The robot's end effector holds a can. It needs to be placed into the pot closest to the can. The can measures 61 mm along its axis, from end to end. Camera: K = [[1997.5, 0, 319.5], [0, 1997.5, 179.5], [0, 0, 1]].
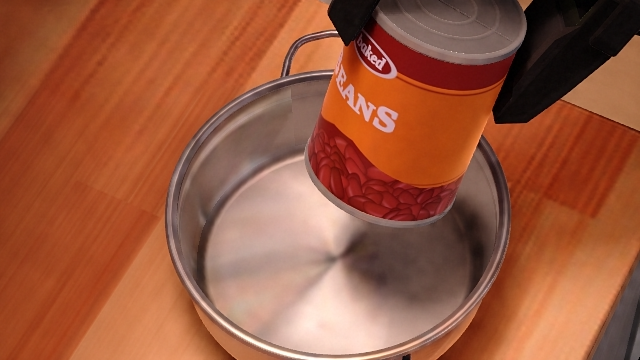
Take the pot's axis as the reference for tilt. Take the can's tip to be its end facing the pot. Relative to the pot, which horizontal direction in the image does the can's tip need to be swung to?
Right
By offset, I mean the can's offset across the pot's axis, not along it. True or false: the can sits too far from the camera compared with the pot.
True
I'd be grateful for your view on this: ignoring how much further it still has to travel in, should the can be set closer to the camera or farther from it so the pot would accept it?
closer
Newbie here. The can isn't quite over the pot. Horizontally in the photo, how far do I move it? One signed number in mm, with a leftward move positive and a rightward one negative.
+12 mm
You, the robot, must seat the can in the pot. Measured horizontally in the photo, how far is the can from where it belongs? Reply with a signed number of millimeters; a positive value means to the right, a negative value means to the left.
+12 mm
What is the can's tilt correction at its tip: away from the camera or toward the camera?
The tip needs 17° away from the camera.
